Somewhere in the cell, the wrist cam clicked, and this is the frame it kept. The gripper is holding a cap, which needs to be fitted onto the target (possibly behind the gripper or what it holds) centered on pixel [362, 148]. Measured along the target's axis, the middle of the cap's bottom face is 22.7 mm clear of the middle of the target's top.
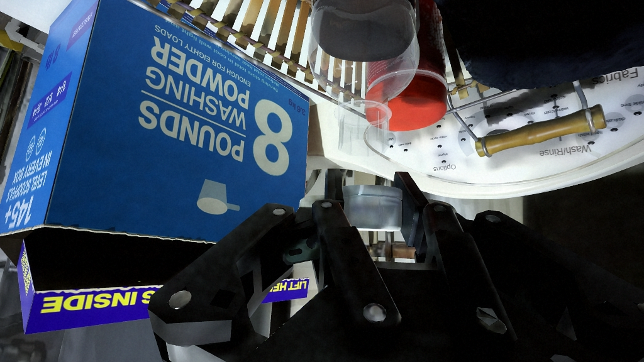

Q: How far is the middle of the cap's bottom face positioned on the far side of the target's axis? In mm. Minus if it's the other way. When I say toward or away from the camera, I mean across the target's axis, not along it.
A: -3

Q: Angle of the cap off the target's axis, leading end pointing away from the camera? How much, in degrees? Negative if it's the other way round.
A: -4

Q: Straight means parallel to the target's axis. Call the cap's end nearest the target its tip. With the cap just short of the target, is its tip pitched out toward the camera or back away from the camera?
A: Out toward the camera

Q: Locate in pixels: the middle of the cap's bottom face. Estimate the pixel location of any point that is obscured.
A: (369, 190)

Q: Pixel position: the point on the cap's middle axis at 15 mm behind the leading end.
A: (369, 220)

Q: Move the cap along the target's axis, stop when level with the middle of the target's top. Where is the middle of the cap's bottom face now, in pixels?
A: (370, 146)

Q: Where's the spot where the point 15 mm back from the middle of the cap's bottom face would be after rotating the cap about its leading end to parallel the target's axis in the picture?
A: (369, 220)
